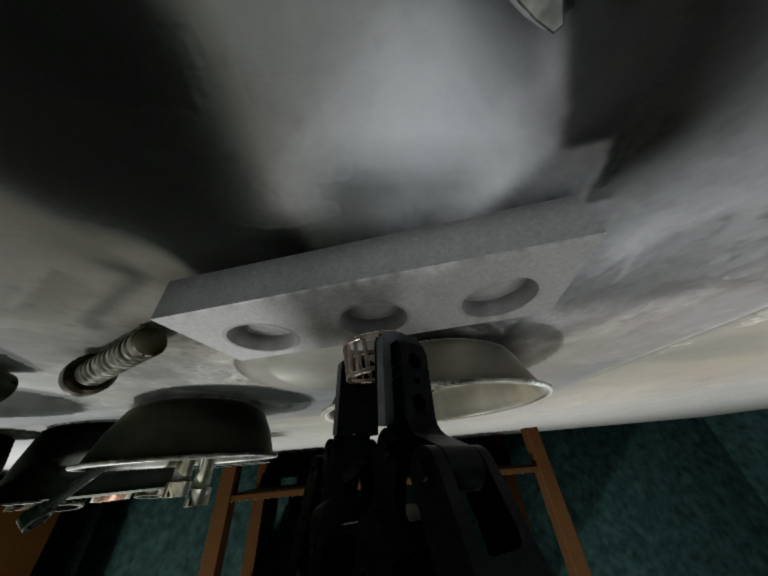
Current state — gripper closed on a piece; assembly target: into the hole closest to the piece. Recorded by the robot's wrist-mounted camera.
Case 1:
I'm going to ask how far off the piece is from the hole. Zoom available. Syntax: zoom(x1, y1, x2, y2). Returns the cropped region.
zoom(300, 270, 430, 400)
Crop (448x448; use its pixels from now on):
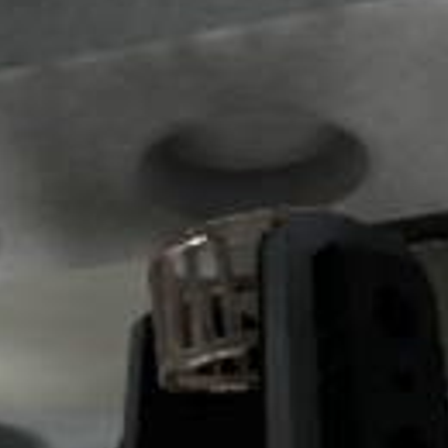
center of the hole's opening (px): (253, 174)
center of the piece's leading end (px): (254, 247)
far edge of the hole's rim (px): (256, 222)
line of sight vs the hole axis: 63°
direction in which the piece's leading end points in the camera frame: [-0.18, -0.86, 0.48]
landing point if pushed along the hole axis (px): (251, 180)
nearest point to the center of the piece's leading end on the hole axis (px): (257, 242)

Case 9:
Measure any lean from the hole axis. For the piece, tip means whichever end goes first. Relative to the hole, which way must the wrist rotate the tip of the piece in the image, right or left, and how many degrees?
Right, 6 degrees

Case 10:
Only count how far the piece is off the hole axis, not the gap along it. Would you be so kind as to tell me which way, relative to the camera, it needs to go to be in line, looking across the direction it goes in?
Toward the camera

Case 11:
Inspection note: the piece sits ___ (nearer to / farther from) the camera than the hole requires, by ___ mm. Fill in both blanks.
Farther from, 2 mm

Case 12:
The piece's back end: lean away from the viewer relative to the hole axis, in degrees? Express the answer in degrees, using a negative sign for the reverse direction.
5

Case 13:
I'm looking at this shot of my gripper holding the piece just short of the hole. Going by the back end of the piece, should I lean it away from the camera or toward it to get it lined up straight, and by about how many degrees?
Toward the camera, 5°
